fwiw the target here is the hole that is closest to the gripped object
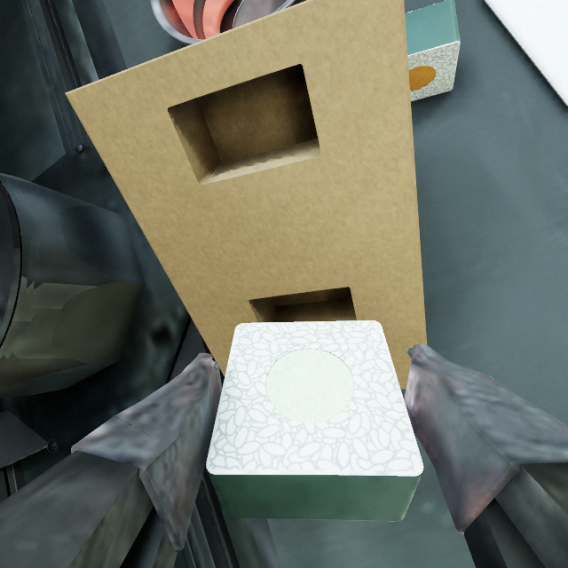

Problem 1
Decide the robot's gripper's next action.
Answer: Tilt the gripped object's rear end 7° left, pivoting on its leading end. Turn it 13° counterclockwise, as seen from its rear end. Move the gripped object 2.7 mm left and 16.5 mm farther from the camera. Then guide it straight in.

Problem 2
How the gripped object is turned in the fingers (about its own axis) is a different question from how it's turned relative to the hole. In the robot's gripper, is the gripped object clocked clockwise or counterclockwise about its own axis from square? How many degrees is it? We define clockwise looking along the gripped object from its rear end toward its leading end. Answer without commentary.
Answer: 0°
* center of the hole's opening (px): (304, 316)
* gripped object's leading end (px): (307, 348)
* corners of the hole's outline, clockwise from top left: (248, 299), (349, 286), (359, 333), (265, 341)
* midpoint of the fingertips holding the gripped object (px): (310, 362)
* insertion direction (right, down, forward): [0.16, -0.59, 0.79]
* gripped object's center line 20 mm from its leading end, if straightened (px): (298, 414)
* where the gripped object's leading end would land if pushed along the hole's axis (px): (316, 282)
